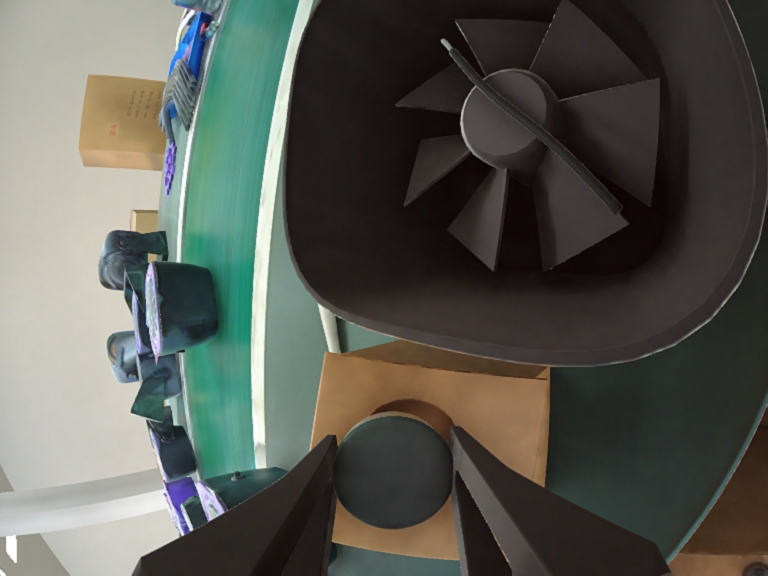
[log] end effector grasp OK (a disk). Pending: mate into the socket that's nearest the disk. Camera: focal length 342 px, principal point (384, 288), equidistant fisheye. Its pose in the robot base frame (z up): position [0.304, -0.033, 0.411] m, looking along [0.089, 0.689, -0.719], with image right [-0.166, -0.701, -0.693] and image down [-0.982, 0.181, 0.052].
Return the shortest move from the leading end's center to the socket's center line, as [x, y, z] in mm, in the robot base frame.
[2.1, -3.9, -3.9]
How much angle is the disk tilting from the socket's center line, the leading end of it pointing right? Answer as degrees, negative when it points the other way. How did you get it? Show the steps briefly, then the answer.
Leading end at (392, 464)
10 mm back along its center line: (393, 471)
If it were straight, that would be at (390, 471)
The difference has a component of 2.7 px right
At about 3.13 px/mm, that's 2.7 / 3.13 = 0.9 mm
Its rear end leans asin(0.9 / 10) = 5° that way, so its leading end points left
So: -5
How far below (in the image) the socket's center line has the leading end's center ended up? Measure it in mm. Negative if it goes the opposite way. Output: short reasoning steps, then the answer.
Leading end at (392, 464), socket at (408, 452)
Gap along the axis ≈ 7.5 mm
Pushed straight in, it lands at (394, 459)
Its miss has a component of 7.5 px down in the image
Scale that way ≈ 2.55 px/mm
Offset = 7.5 / 2.55 = 2.9 mm
So: 2.9
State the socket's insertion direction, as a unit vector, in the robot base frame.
[-0.19, 0.64, -0.74]
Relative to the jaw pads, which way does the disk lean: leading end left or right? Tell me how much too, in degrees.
left, 1°
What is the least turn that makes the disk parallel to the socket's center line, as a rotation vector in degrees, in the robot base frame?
[-5, 1, 2]
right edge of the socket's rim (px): (462, 450)
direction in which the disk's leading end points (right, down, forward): [0.01, 0.25, 0.97]
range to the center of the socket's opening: 13.1 cm
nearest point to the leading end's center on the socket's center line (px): (407, 456)
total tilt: 5°
